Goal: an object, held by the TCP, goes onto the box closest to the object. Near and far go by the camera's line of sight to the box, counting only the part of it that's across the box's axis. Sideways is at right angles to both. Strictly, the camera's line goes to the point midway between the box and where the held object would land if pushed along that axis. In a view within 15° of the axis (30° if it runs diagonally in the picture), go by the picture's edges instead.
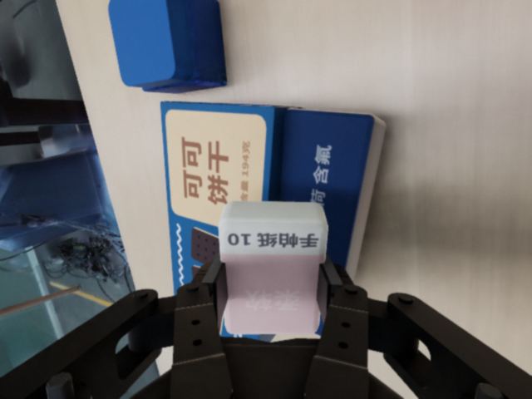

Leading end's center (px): (273, 257)
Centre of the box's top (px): (313, 235)
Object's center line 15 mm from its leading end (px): (273, 274)
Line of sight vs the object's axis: 36.4°
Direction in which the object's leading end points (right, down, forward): [0.02, -0.42, 0.91]
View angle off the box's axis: 30.2°
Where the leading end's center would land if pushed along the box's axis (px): (299, 232)
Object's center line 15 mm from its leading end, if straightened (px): (260, 270)
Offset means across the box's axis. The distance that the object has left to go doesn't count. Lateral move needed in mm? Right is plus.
8.4 mm
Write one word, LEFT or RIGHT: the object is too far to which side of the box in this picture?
LEFT
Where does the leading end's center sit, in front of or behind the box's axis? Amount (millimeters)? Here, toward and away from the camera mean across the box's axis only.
6.6 mm behind
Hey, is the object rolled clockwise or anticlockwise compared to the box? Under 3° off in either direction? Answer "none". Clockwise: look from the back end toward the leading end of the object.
none
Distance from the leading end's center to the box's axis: 10.7 mm
